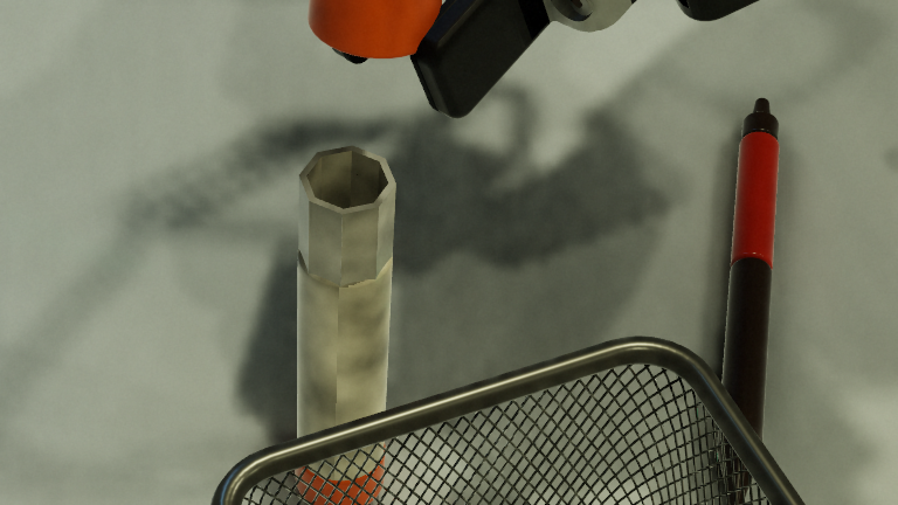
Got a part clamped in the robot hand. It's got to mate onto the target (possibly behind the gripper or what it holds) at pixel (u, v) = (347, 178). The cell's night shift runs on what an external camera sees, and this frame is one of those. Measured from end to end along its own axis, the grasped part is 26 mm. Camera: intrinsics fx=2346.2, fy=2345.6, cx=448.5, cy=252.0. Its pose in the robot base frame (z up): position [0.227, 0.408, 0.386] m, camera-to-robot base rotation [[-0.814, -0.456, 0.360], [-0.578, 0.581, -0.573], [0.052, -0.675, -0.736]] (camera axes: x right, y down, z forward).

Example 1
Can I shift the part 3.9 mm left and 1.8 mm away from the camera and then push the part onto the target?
No. Swing the part's tail end 3 degrees left and 12 degrees towards the camera, pivoting on its leading end. Then make that move, and slide it straight on.
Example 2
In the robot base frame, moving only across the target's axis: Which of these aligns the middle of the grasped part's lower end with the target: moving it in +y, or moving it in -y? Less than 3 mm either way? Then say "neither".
neither
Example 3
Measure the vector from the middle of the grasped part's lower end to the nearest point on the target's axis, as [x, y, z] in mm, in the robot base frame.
[4.2, 0.8, 0.0]
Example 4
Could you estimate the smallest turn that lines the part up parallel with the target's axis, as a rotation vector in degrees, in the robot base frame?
[-12, -4, 0]
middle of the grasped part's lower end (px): (372, 27)
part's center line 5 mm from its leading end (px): (375, 3)
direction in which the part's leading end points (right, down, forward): [-0.11, 0.81, 0.58]
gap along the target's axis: 42.3 mm
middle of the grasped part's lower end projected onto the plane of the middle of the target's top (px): (366, 186)
